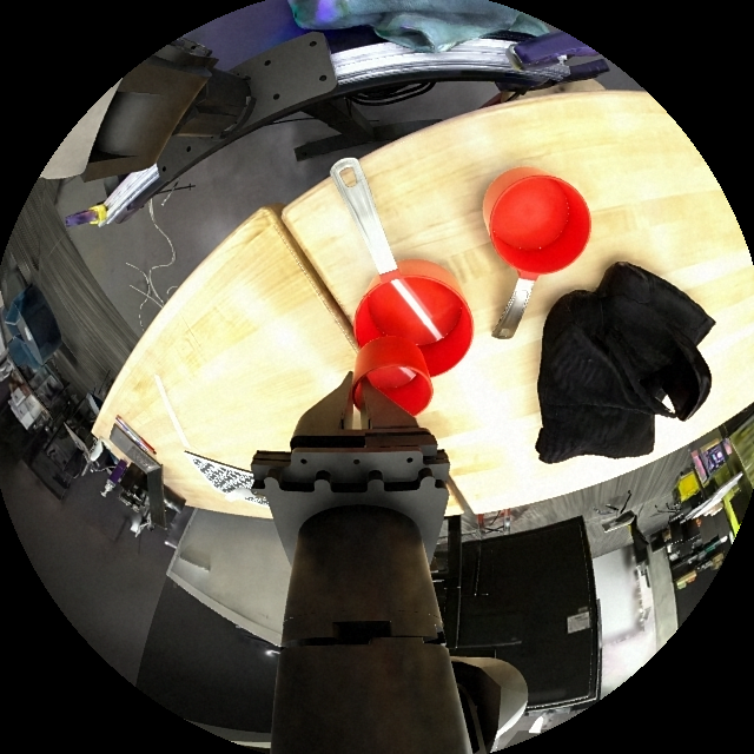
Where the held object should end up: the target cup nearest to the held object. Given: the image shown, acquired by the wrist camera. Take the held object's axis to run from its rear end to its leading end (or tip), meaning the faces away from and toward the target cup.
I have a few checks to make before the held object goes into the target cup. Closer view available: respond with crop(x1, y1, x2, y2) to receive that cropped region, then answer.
crop(240, 160, 540, 460)
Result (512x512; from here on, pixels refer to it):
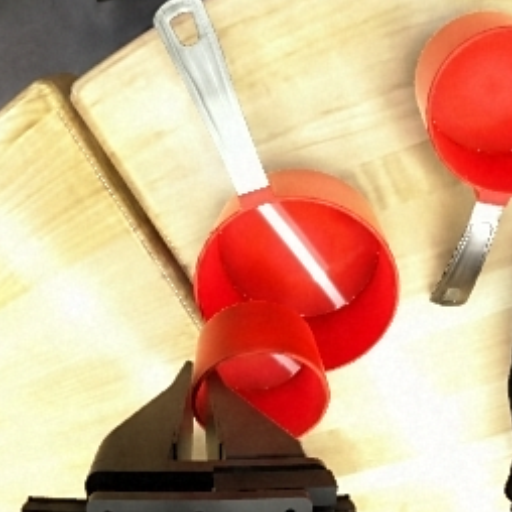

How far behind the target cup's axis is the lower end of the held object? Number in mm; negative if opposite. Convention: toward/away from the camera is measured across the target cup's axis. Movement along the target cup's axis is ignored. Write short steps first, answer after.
Leading end at [255, 347], target cup at [296, 296]
Gap along the axis ≈ 9.1 mm
Pushed straight in, it lands at [257, 335]
Its miss has a component of 43.7 px away from the viewer
Scale that way ≈ 1.92 px/mm
Offset = 43.7 / 1.92 = 22.8 mm
Answer: 22.8

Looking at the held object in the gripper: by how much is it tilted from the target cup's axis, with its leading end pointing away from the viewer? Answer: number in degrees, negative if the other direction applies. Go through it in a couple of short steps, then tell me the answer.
If it were straight, the held object would be seen about 38° from end-on
It's seen about 38° from end-on
Its rear end leans 38 - 38 = 0°
Answer: 0

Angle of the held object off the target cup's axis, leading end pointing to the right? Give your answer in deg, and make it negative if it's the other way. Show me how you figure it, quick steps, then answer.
Leading end at [255, 347]
30 mm back along its center line: [259, 395]
If it were straight, that would be at [247, 394]
The difference has a component of 12.9 px to the right
At about 2.61 px/mm, that's 12.9 / 2.61 = 4.9 mm
Its rear end leans asin(4.9 / 30) = 9° that way, so its leading end points to the left
Answer: -9
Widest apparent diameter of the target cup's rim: 197 px
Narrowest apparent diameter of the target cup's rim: 170 px
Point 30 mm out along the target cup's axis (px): [294, 337]
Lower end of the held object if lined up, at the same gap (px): [295, 307]
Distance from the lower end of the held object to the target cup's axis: 27.2 mm
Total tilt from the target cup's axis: 10°
